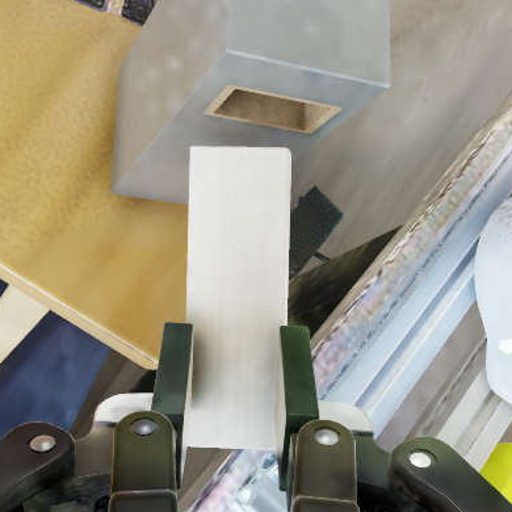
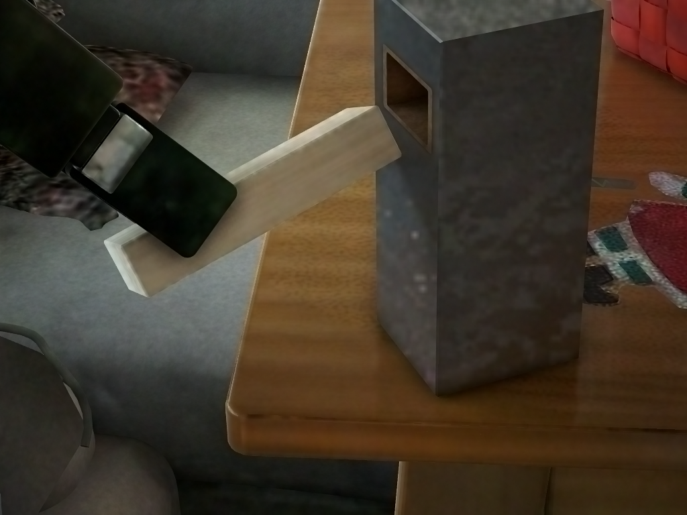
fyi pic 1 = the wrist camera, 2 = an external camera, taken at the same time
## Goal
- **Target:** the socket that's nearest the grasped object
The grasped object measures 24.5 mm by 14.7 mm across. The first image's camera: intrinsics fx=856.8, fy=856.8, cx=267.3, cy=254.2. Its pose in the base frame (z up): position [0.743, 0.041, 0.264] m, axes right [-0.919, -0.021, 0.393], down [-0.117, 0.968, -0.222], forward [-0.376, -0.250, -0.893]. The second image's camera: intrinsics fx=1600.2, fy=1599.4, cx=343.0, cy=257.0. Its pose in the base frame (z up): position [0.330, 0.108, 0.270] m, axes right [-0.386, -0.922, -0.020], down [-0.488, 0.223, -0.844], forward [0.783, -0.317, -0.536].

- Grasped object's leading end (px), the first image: (242, 149)
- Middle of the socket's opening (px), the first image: (272, 110)
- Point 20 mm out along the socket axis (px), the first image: (270, 187)
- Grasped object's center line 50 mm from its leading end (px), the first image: (237, 345)
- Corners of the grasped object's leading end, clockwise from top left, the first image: (189, 145), (288, 147), (291, 152), (198, 151)
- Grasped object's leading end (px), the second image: (374, 131)
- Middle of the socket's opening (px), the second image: (406, 98)
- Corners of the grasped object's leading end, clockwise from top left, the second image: (347, 107), (378, 104), (403, 155), (371, 155)
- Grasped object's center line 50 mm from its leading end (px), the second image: (210, 222)
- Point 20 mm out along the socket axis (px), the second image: (335, 113)
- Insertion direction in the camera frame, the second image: [0.92, -0.22, 0.32]
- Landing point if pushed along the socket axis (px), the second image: (400, 125)
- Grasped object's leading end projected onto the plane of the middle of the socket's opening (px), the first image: (243, 122)

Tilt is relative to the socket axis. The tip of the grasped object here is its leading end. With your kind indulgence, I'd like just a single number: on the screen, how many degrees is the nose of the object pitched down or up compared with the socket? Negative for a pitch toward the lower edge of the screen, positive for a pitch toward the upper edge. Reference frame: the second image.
+16.0°

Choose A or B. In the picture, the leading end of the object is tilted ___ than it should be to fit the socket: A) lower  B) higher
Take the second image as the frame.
B

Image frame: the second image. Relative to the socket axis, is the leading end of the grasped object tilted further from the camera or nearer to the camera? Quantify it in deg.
Nearer, 2.2°

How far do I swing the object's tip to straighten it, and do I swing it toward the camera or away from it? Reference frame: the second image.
2.2°, away from the camera

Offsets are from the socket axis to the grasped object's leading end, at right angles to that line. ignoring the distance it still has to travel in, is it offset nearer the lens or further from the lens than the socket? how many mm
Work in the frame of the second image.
further from the lens, 8 mm

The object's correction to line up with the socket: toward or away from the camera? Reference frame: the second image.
Toward

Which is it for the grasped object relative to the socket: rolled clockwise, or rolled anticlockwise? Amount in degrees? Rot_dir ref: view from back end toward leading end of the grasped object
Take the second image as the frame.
Anticlockwise, 27.0°

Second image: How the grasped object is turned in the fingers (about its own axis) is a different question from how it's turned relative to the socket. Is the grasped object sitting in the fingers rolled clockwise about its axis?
No

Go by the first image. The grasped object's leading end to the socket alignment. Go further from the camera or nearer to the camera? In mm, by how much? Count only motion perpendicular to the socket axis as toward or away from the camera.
Nearer, 8 mm
